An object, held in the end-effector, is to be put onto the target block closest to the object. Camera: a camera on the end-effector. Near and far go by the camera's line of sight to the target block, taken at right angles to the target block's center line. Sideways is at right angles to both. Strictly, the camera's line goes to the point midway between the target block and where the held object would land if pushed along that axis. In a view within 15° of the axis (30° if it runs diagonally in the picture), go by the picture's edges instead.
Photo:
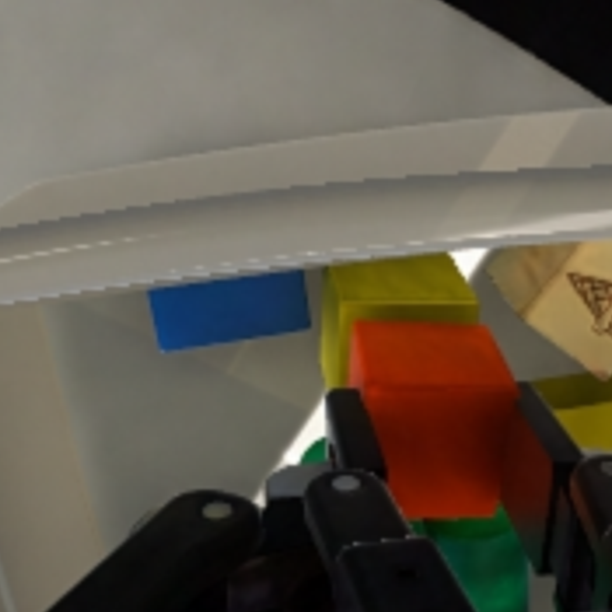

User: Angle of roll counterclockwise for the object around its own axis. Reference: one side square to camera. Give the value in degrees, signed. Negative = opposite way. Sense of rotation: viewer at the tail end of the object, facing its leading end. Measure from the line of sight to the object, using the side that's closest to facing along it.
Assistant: -24
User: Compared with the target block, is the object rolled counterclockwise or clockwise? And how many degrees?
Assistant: clockwise, 2 degrees
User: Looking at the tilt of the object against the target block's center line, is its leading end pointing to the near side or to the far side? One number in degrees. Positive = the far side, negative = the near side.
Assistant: 0
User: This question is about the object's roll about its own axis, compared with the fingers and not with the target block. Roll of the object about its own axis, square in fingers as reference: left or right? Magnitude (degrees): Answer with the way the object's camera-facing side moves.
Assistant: right, 3 degrees
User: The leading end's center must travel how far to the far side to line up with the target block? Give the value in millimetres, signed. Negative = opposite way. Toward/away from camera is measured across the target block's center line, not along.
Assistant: -2.2
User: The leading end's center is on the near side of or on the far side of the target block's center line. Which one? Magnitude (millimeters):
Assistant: far side, 2.2 mm
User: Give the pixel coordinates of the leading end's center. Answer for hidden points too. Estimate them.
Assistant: (413, 383)
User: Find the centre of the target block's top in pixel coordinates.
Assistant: (407, 365)
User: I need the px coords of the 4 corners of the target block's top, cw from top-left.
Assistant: (339, 303), (483, 301), (469, 422), (334, 427)
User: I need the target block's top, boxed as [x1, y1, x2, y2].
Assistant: [334, 301, 483, 427]
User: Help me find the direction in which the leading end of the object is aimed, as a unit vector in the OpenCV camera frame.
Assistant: [-0.06, -0.52, 0.85]
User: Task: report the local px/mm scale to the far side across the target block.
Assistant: 4.0
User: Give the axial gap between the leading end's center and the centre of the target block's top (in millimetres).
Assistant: 4.2 mm
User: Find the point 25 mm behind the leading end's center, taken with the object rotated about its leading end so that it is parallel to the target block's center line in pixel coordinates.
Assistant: (439, 446)
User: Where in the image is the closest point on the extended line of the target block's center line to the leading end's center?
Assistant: (411, 374)
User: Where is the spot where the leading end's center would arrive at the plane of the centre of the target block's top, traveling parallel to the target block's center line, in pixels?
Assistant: (409, 374)
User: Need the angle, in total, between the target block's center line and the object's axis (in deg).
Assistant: 1 degree
